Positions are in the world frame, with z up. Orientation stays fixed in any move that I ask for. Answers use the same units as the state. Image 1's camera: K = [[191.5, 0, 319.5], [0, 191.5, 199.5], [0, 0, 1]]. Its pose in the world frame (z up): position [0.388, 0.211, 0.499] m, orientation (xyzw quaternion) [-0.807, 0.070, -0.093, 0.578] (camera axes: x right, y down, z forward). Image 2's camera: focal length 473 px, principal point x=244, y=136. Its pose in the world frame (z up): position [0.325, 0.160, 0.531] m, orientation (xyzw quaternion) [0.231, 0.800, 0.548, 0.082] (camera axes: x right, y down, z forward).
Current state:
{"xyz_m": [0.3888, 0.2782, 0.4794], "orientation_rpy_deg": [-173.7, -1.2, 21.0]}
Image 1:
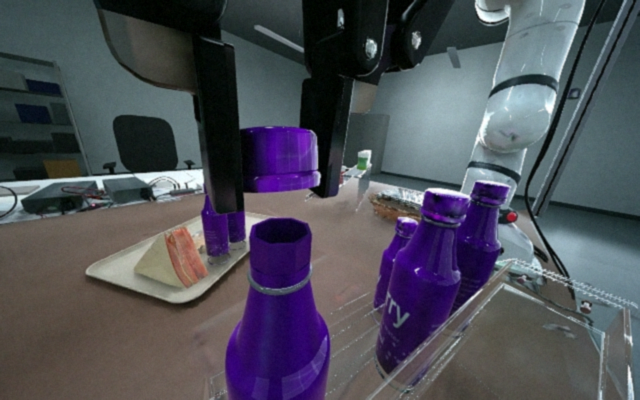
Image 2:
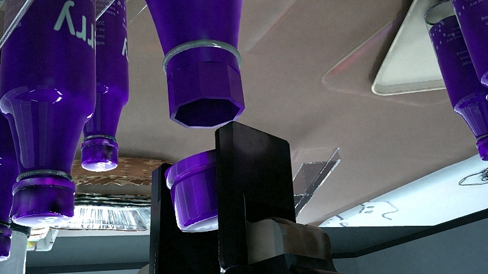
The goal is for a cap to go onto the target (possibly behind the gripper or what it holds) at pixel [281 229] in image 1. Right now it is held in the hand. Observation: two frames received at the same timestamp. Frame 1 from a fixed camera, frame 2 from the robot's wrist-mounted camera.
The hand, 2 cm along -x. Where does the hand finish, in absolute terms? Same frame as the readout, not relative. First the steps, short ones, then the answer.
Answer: Now at [0.3888, 0.2782, 0.4794]
Move by [-0.0200, 0.0000, 0.0000]
x: 0.3888 - 0.0200 = 0.3688
y: 0.2782 + 0.0000 = 0.2782
z: 0.4794 + 0.0000 = 0.4794
Final answer: [0.3688, 0.2782, 0.4794]

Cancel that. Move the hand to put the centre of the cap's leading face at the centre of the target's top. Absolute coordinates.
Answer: [0.3901, 0.2800, 0.4613]
